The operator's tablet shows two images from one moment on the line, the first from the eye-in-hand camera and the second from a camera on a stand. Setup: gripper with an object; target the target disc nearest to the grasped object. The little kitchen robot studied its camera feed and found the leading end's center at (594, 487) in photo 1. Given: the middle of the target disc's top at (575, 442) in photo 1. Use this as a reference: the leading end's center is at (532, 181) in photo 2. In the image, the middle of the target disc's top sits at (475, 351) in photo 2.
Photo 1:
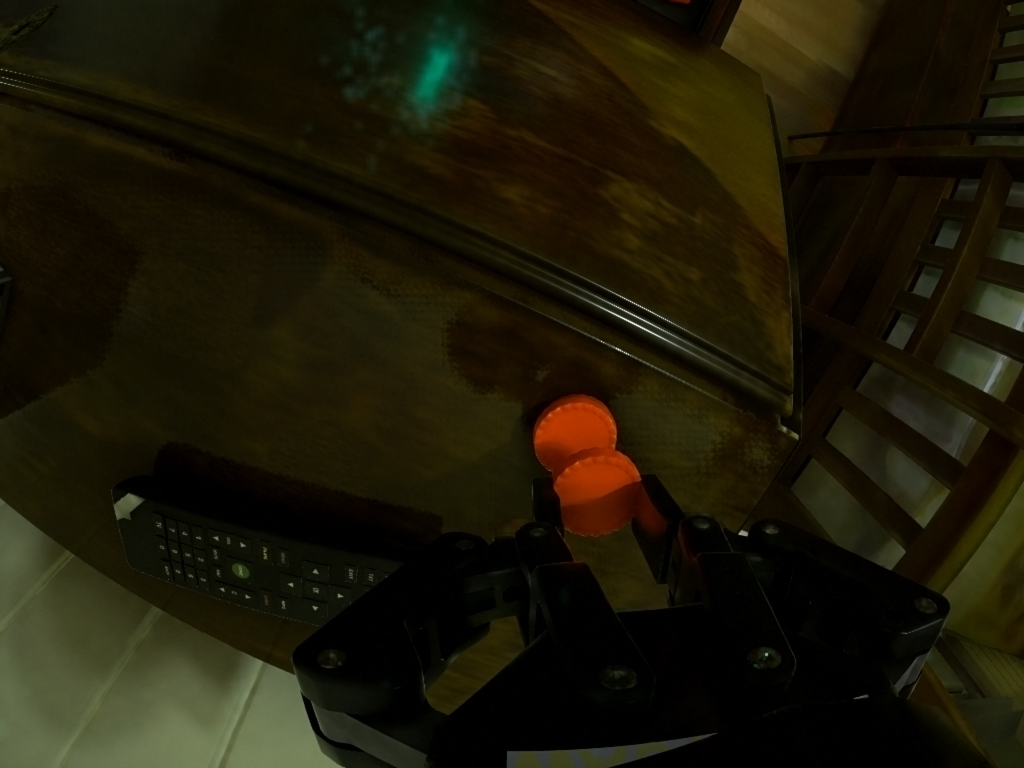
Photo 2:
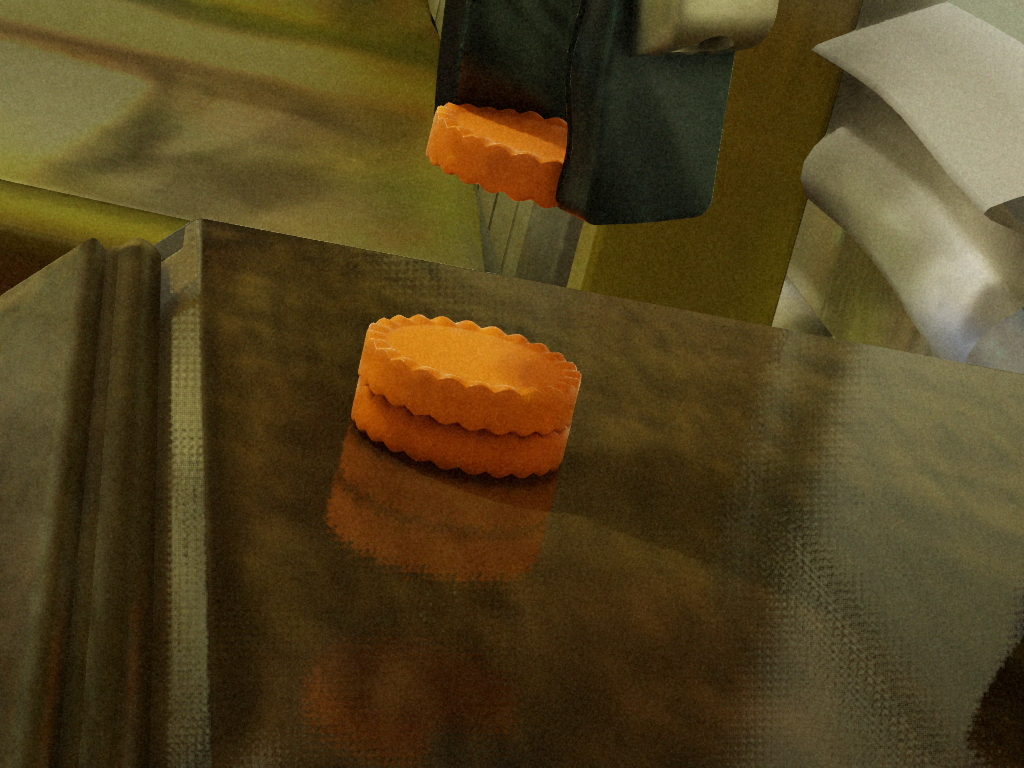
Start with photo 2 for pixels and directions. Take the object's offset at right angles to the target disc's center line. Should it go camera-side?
Yes.
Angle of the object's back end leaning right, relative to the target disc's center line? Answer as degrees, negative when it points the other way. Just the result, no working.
1
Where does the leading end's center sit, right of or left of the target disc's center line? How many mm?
2.4 mm right
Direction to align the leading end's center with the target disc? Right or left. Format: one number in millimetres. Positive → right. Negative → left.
-2.4
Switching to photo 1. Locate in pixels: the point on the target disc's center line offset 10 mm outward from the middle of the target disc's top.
(579, 454)
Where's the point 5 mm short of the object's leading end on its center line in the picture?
(596, 495)
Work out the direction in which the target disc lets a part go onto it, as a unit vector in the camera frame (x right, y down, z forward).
[-0.01, -0.33, 0.94]
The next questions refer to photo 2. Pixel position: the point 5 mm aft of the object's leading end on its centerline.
(540, 147)
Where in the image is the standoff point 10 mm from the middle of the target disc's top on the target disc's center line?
(490, 286)
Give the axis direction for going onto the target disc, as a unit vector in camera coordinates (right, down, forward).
[-0.22, 0.93, 0.28]
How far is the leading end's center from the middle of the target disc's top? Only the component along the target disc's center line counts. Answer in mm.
25.1 mm
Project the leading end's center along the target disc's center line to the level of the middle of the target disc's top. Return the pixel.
(493, 344)
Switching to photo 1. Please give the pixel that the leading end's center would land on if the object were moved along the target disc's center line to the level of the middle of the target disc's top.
(583, 454)
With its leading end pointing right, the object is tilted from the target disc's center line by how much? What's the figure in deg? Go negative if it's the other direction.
1
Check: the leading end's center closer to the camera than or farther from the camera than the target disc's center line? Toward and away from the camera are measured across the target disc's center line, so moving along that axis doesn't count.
farther
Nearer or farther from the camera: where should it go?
nearer
